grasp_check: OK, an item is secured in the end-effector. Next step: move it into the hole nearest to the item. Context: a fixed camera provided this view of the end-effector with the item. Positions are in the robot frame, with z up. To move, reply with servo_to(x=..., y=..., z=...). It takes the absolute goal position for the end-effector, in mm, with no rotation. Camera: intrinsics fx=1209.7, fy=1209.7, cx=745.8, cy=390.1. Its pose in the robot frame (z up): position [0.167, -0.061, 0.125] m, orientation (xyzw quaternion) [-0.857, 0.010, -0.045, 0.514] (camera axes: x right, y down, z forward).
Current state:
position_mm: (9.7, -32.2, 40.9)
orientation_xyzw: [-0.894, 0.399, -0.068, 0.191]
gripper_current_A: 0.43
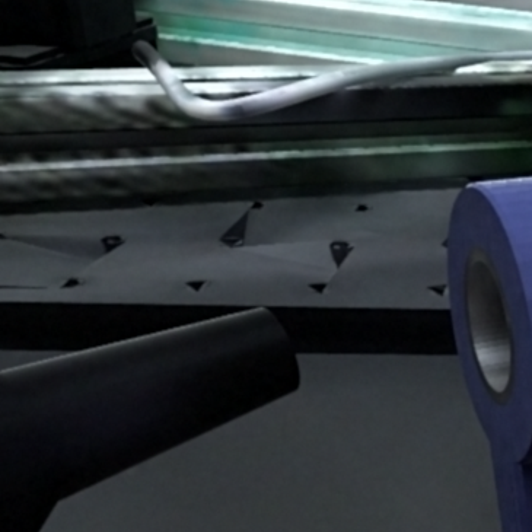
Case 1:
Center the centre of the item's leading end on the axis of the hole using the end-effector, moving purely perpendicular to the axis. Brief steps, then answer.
Now at (9.7, -32.2, 40.9)
Move by (1.3, -2.9, 0.4)
x: 9.7 + 1.3 = 11.0
y: -32.2 - 2.9 = -35.1
z: 40.9 + 0.4 = 41.3
Answer: servo_to(x=11.0, y=-35.1, z=41.3)
